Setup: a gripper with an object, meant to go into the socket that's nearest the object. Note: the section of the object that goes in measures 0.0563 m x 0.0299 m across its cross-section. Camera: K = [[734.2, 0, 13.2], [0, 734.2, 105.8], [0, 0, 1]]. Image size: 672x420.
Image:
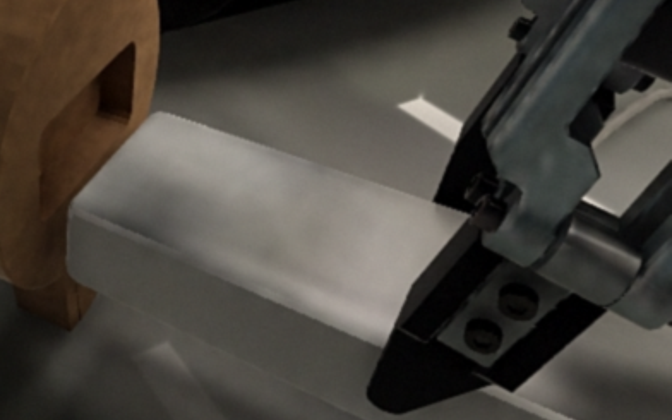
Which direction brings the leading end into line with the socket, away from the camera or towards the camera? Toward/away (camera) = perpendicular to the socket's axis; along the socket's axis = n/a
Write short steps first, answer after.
Leading end at [109, 187], socket at [91, 126]
Gap along the axis ≈ 7.5 mm
Pushed straight in, it lands at [86, 179]
Its miss has a component of 12.6 px away from the camera
Scale that way ≈ 1.21 px/mm
Offset = 12.6 / 1.21 = 10.4 mm
Answer: towards
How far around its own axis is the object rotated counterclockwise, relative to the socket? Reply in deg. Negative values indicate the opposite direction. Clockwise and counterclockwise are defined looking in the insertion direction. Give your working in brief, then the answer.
Across its leading end, its midline runs from [106, 221] to [112, 150]
Matched to the socket, that would run from [106, 220] to [111, 151]
So it's rolled about 1° clockwise
Answer: -1
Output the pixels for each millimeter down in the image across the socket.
3.5
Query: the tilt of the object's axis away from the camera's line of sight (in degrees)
71°
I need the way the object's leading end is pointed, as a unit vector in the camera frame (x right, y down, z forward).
[-0.83, -0.30, 0.47]
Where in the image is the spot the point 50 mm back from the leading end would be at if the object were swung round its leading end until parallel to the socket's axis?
[279, 248]
